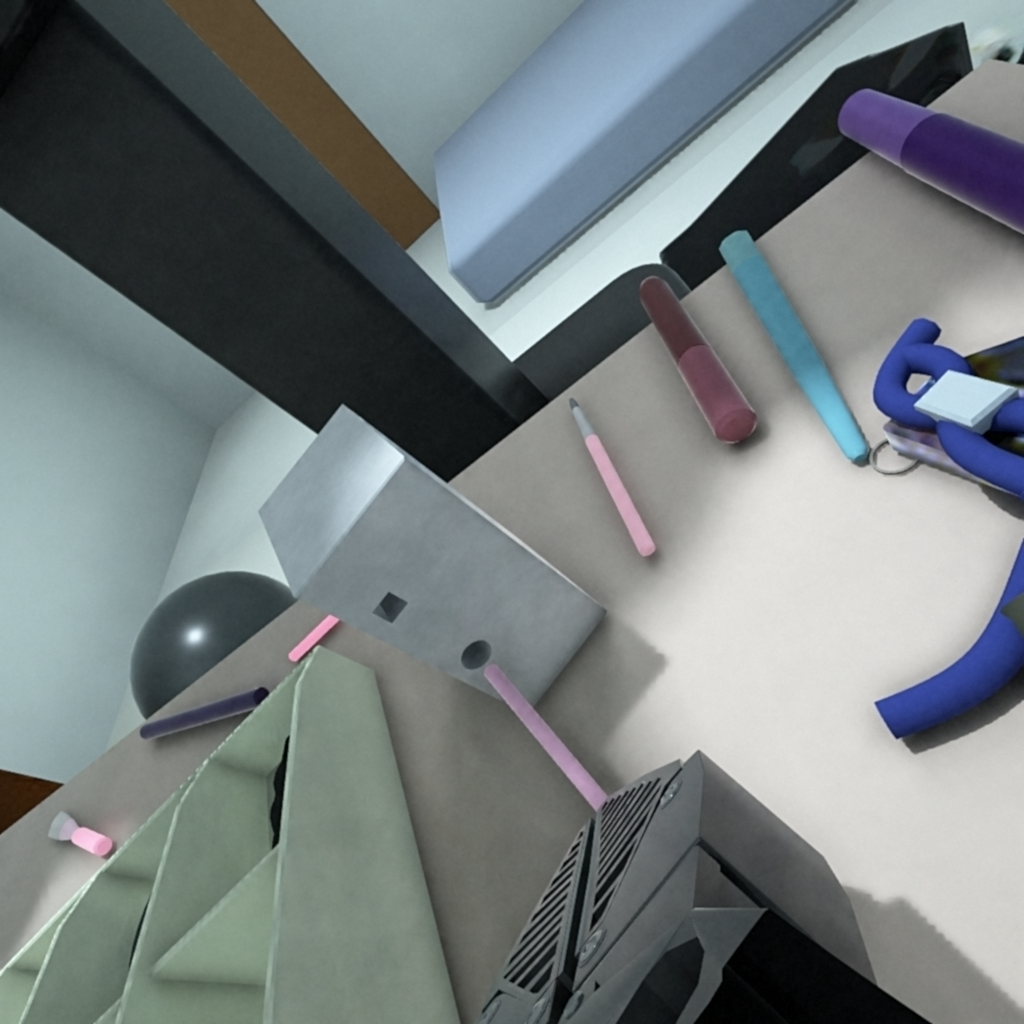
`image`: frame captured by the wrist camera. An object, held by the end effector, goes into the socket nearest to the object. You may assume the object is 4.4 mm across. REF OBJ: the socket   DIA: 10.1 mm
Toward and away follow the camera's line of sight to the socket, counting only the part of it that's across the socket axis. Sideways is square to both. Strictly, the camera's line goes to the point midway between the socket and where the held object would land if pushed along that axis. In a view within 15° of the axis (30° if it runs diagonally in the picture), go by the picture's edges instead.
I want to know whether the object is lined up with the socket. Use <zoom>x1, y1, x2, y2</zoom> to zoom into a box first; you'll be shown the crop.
<zoom>440, 610, 580, 750</zoom>
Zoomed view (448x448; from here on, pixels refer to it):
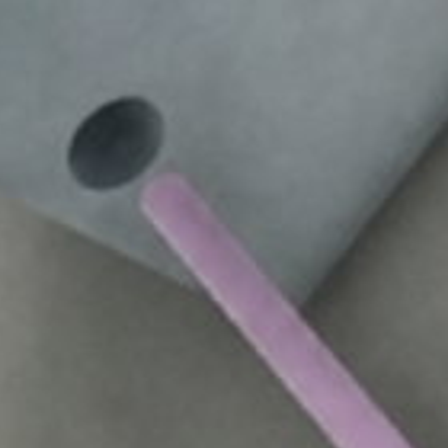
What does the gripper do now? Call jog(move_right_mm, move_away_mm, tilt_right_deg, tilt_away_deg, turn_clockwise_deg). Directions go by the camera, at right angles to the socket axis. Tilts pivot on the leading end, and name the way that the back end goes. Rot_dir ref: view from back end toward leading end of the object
jog(-0.4, -0.7, -1, -17, 0)
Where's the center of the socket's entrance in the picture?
[116, 144]
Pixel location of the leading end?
[155, 186]
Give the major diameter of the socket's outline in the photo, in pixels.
110 px
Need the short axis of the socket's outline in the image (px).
79 px
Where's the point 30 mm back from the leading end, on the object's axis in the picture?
[365, 437]
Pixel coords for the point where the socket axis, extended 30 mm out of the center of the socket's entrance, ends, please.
[275, 344]
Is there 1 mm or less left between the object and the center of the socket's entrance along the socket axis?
no
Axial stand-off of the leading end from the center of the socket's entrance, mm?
6.8 mm
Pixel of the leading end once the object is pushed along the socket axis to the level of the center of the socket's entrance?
[123, 145]
